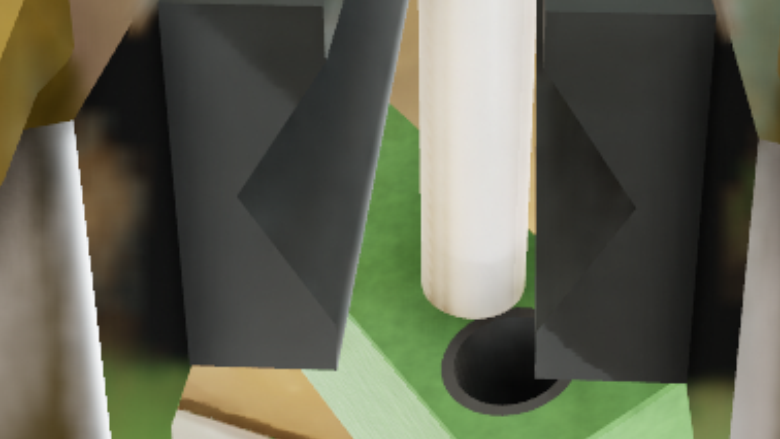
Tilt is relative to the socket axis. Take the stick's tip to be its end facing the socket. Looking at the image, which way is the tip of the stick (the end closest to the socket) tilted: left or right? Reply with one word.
left
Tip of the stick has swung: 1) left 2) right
1
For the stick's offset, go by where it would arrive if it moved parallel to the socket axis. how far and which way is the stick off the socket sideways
2 mm left
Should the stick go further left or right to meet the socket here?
right
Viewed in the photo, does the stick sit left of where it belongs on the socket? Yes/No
Yes
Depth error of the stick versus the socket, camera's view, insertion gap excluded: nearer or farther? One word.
farther
